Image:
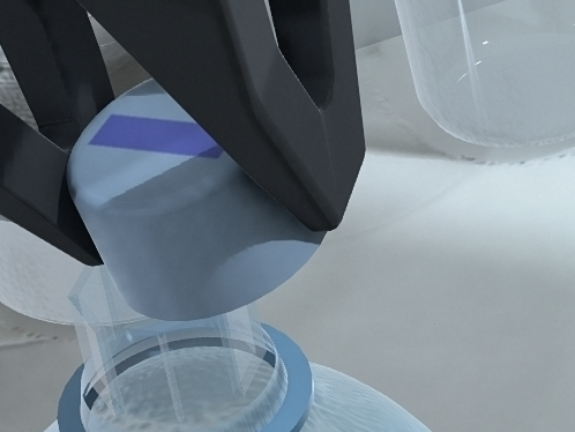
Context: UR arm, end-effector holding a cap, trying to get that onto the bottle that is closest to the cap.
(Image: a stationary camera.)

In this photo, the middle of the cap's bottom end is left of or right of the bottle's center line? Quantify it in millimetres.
8.9 mm right
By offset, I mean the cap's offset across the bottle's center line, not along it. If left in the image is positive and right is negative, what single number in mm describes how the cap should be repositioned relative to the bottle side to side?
+8.9 mm
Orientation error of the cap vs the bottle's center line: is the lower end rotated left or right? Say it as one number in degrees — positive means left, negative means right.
-12
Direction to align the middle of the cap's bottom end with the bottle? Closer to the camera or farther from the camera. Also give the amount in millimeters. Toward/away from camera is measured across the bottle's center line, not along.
3.8 mm farther
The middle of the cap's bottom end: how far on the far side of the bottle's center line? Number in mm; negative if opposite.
-3.8
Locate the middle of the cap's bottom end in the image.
(223, 239)
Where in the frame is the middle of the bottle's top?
(157, 281)
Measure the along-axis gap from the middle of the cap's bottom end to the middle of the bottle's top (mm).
7.0
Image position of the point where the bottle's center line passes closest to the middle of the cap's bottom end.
(147, 237)
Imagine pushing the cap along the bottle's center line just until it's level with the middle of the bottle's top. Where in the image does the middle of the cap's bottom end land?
(232, 284)
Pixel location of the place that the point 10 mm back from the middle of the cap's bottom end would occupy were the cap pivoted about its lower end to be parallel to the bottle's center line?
(209, 174)
